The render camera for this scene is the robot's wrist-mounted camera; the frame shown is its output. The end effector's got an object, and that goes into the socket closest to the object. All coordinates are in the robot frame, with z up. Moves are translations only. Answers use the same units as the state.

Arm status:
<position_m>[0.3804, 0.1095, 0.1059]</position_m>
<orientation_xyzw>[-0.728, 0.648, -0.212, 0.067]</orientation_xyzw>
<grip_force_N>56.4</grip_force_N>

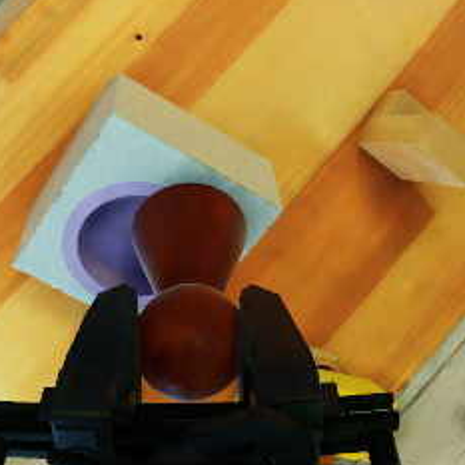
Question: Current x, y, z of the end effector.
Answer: [0.3804, 0.1095, 0.1059]

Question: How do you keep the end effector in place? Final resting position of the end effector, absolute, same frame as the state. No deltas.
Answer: [0.3804, 0.1095, 0.1059]
